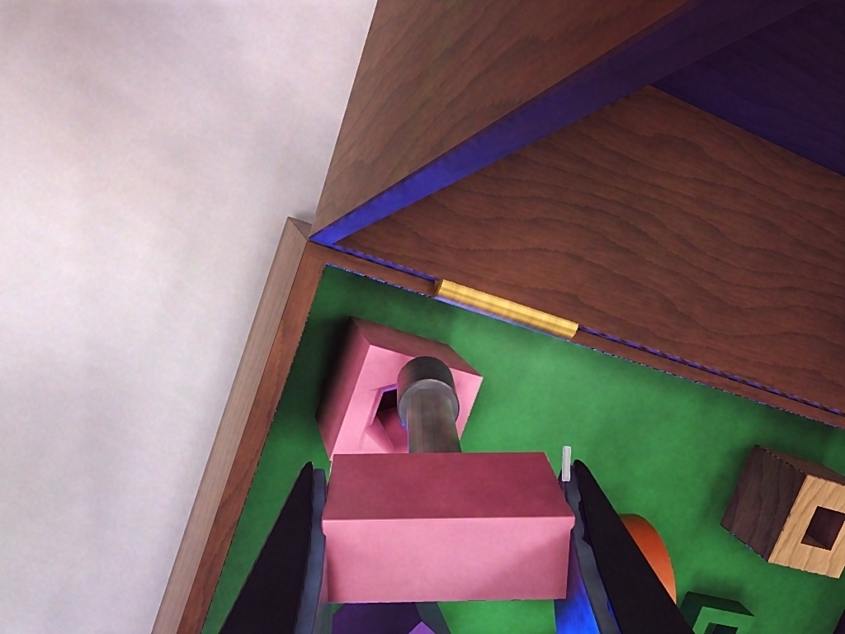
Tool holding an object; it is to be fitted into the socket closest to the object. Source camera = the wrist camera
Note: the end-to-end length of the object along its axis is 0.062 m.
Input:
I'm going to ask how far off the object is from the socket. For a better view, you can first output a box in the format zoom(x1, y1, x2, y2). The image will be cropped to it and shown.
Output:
zoom(300, 230, 610, 540)
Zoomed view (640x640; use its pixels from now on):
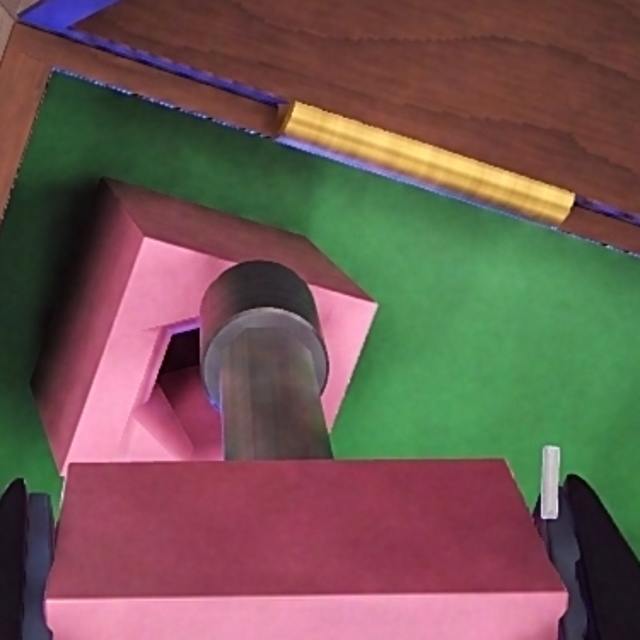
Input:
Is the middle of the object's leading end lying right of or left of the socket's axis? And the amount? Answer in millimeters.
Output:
2 mm right
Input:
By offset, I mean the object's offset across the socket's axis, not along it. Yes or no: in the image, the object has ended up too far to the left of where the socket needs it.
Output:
No
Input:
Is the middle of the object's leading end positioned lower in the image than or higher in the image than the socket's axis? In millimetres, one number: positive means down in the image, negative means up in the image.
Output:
-9
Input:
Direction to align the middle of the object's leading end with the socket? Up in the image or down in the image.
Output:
down
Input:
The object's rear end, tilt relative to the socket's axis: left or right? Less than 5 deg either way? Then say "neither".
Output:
left
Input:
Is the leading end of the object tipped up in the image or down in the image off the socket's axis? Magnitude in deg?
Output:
1 deg up
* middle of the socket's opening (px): x=221, y=389
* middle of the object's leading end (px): x=257, y=315
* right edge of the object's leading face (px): x=316, y=314
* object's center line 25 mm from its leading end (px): x=271, y=421
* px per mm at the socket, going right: 9.7
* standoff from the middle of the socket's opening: 5 mm
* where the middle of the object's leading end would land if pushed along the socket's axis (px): x=245, y=299
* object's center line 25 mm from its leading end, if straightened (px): x=337, y=412
